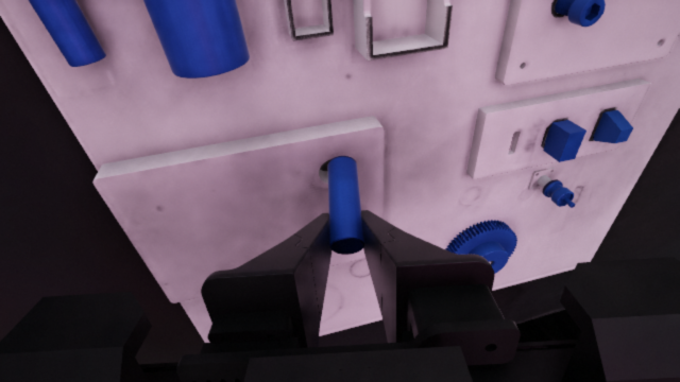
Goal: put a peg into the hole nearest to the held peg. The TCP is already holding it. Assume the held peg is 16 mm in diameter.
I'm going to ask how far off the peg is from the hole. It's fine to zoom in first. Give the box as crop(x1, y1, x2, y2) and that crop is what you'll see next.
crop(240, 90, 440, 290)
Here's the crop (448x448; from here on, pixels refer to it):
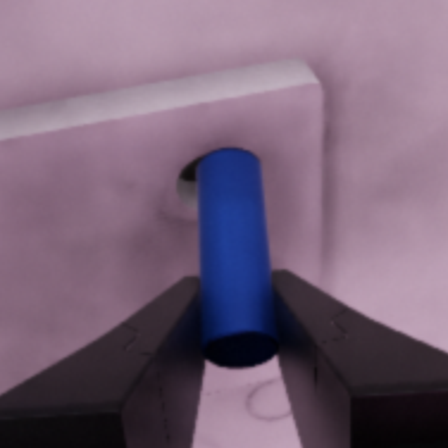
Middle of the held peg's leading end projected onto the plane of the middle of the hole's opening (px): (222, 152)
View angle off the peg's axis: 48.5 deg
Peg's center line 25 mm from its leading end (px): (234, 251)
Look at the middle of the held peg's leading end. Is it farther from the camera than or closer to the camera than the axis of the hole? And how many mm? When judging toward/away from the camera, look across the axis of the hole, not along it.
7.2 mm closer
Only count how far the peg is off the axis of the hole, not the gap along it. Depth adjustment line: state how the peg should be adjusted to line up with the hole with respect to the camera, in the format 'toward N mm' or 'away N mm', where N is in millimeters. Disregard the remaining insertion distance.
away 7.2 mm
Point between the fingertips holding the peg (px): (243, 285)
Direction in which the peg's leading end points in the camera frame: [-0.04, -0.80, 0.61]
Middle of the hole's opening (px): (209, 183)
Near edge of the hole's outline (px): (198, 157)
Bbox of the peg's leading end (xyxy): [196, 145, 261, 189]
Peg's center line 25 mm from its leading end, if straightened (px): (256, 229)
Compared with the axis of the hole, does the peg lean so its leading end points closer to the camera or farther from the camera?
Closer
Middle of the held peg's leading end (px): (229, 168)
